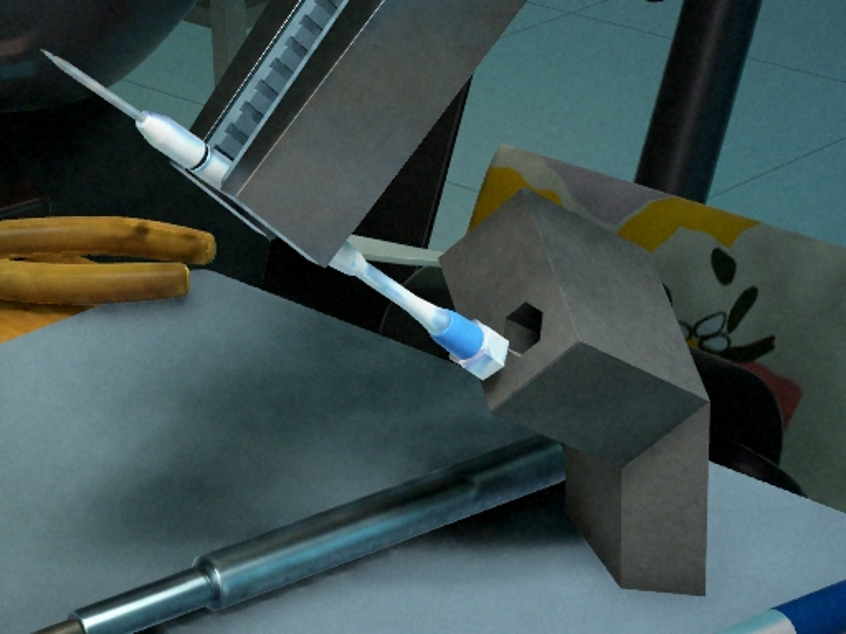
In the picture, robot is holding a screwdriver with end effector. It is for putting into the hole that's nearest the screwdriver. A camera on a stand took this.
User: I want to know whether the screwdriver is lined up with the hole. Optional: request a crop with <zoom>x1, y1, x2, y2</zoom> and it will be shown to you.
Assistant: <zoom>330, 250, 620, 540</zoom>
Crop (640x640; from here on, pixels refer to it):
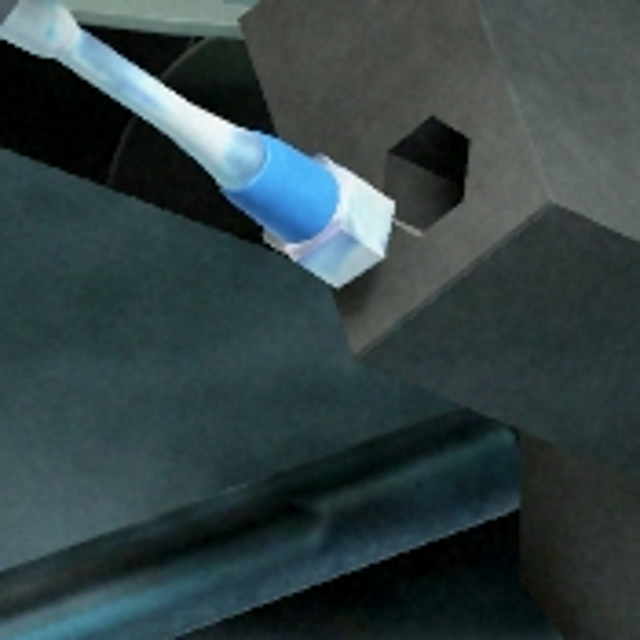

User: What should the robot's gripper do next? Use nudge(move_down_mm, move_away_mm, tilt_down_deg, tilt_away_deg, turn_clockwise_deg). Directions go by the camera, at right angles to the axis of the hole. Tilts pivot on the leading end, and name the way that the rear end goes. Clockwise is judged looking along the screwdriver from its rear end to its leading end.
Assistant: nudge(-6.9, -0.4, 8, 0, 0)

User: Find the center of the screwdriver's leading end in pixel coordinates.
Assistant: (350, 236)

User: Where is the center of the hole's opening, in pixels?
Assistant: (424, 176)

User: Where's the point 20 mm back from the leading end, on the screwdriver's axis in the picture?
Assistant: (198, 132)

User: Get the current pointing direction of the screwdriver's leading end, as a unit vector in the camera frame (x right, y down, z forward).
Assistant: [0.61, 0.42, 0.67]

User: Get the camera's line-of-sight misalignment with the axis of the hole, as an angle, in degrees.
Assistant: 45.7

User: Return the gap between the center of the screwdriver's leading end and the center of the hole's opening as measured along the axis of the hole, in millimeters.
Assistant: 4

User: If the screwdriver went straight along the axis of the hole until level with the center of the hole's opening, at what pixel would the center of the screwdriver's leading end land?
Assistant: (386, 251)

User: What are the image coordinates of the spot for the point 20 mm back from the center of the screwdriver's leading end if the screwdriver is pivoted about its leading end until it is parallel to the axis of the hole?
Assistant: (181, 161)

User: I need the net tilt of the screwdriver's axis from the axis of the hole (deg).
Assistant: 7.5
